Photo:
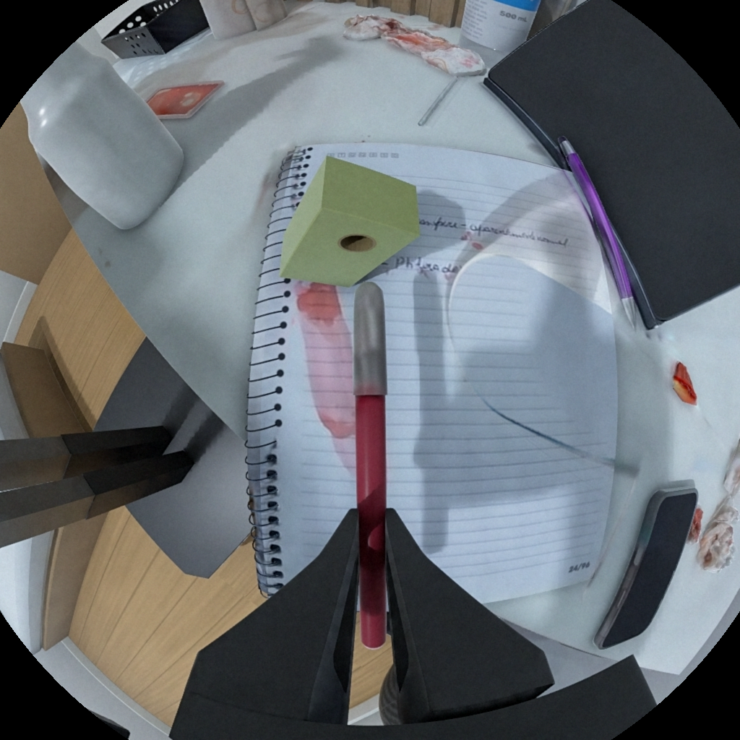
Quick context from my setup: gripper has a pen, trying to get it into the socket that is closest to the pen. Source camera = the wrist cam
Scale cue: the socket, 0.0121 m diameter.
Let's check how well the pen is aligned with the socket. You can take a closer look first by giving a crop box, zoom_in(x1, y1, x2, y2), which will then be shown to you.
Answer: zoom_in(250, 220, 430, 400)
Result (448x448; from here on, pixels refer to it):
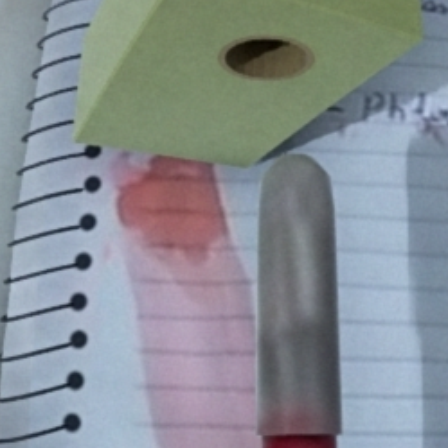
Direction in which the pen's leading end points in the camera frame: [-0.01, -0.99, 0.13]
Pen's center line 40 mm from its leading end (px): [299, 431]
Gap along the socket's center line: 14 mm
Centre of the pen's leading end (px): [295, 158]
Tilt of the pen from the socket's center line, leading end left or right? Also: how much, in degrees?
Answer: Left, 1°
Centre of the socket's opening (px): [266, 59]
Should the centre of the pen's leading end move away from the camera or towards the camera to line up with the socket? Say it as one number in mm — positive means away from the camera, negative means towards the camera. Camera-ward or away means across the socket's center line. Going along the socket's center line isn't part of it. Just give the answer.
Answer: -5
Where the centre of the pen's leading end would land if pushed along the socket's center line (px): [295, 75]
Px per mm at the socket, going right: 6.8
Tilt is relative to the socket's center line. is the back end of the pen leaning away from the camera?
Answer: no
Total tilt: 2°
